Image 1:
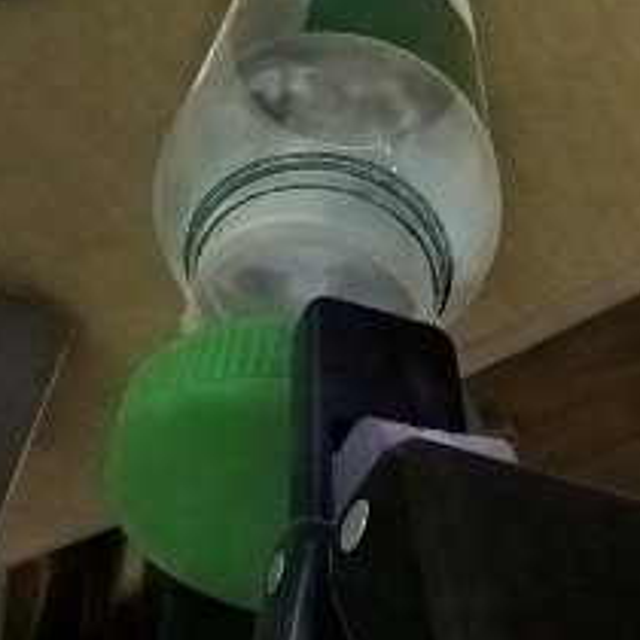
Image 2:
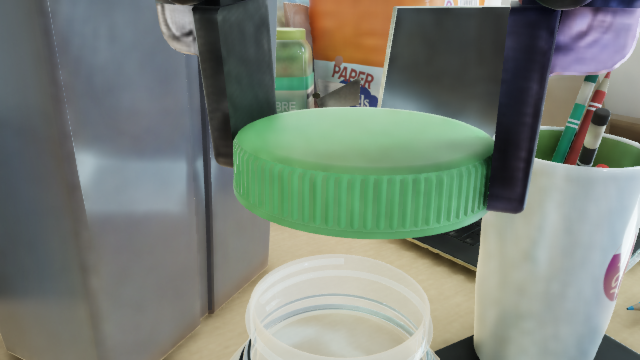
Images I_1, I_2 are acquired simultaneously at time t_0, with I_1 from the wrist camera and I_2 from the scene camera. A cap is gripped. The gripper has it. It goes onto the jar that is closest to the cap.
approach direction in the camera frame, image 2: [-0.01, 0.93, 0.36]
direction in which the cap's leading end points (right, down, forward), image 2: [-0.01, 0.94, 0.34]
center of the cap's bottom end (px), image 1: (300, 460)
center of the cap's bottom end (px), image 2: (361, 181)

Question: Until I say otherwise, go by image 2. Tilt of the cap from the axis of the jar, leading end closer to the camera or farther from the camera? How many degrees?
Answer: 1 degree closer

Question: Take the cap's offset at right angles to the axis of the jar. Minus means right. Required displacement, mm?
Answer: 4 mm

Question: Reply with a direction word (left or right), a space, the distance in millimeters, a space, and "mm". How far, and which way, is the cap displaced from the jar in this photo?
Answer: right 4 mm
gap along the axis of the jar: 34 mm
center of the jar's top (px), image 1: (306, 340)
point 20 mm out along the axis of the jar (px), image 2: (341, 230)
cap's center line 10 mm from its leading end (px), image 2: (363, 140)
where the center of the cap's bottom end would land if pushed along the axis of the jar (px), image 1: (320, 323)
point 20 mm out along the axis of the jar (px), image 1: (294, 415)
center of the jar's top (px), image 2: (339, 297)

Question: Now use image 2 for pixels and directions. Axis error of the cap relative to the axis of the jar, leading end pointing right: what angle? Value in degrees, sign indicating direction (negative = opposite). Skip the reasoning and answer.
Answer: 0

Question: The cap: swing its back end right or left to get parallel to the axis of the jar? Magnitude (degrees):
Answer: 0 degrees

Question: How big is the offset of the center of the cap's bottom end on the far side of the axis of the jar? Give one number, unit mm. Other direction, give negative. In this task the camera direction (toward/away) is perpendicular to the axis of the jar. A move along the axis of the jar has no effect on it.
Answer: -2
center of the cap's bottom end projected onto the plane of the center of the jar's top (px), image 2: (356, 304)
